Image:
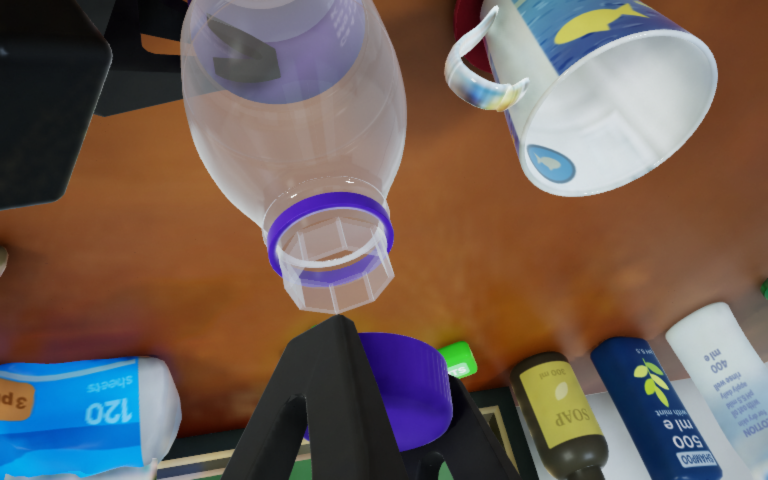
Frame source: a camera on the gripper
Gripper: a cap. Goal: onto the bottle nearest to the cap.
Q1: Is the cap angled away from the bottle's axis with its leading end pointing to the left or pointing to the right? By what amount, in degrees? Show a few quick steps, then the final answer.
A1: Leading end at [371, 371]
10 mm back along its center line: [372, 419]
If it were straight, that would be at [383, 418]
The difference has a component of 11.2 px to the left
At about 5.41 px/mm, that's 11.2 / 5.41 = 2.1 mm
Its back end leans asin(2.1 / 10) = 12° that way, so its leading end points to the right
Answer: 12° right
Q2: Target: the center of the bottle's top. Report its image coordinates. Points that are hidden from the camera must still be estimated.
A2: [340, 282]
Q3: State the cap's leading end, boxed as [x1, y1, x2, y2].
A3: [295, 331, 447, 404]
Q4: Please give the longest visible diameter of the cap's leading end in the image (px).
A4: 152
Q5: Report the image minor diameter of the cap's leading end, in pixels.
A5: 73
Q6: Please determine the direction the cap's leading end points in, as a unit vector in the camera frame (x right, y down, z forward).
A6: [-0.02, -0.77, 0.64]
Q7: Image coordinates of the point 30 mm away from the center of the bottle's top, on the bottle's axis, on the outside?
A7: [369, 407]
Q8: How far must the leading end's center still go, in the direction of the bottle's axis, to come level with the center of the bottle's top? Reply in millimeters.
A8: 22.8 mm
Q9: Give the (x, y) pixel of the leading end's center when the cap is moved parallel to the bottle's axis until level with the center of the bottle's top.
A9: [349, 279]
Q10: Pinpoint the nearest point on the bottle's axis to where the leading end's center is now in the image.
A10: [361, 374]
